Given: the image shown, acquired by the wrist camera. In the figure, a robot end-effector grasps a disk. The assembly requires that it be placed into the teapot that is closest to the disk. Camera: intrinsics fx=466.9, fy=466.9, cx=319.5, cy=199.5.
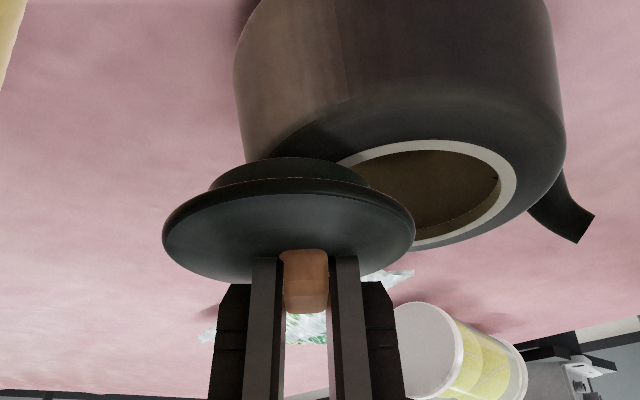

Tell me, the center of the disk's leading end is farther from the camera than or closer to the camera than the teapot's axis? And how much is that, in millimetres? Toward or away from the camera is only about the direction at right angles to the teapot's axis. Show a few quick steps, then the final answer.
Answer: Leading end at [290, 201], teapot at [405, 205]
Gap along the axis ≈ 2.3 mm
Pushed straight in, it lands at [289, 194]
Its miss has a component of 20.7 px closer to the camera
Scale that way ≈ 1.87 px/mm
Offset = 20.7 / 1.87 = 11.1 mm
=> closer, 11.1 mm
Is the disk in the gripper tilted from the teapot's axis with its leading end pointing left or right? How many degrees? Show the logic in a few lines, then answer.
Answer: Leading end at [290, 201]
20 mm back along its center line: [291, 276]
If it were straight, that would be at [290, 275]
The difference has a component of 0.2 px right
At about 4.22 px/mm, that's 0.2 / 4.22 = 0.0 mm
Its rear end leans asin(0.0 / 20) = 0° that way
=> 0°
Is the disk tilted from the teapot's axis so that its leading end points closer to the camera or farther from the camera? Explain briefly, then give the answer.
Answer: If it were straight, the disk would be seen about 60° from end-on
It's seen about 62° from end-on
Its rear end leans 62 - 60 = 2° farther from the camera, so its leading end points closer to the camera
=> closer
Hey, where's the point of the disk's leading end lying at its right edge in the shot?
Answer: [372, 194]
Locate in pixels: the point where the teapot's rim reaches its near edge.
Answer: [411, 150]
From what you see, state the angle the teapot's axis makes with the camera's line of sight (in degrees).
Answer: 62°
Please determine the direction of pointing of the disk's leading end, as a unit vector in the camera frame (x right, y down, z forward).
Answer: [-0.05, -0.88, 0.47]
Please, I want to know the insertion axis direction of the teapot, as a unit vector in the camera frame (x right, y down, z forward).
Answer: [-0.04, -0.86, 0.50]
